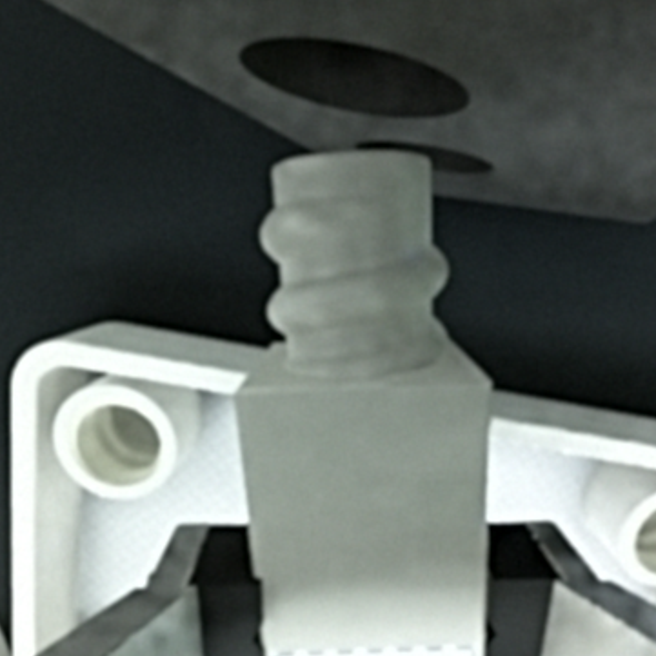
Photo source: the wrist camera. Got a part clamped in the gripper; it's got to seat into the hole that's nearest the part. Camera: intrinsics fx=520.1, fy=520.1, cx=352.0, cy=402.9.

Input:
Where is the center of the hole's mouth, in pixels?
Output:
[355, 85]
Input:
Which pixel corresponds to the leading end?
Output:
[351, 164]
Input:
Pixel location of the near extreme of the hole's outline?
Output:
[360, 43]
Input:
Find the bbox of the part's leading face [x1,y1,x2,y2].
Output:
[272, 149, 429, 175]
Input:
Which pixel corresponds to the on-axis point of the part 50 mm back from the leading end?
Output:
[367, 514]
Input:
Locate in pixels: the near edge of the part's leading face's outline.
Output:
[353, 150]
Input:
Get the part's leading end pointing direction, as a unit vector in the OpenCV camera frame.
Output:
[-0.05, -0.96, -0.29]
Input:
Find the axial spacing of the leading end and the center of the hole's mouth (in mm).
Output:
7 mm
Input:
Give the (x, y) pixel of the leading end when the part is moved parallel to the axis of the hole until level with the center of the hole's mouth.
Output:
[360, 104]
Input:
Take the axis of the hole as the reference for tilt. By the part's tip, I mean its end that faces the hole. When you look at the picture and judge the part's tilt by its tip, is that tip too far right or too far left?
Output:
The tip is too far left.
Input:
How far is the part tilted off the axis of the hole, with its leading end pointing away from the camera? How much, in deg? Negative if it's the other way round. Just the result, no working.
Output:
+0.6
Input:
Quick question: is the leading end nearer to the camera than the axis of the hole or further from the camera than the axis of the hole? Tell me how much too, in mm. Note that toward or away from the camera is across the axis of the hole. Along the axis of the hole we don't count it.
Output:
further, 8 mm
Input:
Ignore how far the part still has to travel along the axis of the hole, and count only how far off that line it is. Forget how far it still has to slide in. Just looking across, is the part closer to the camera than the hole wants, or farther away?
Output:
farther away
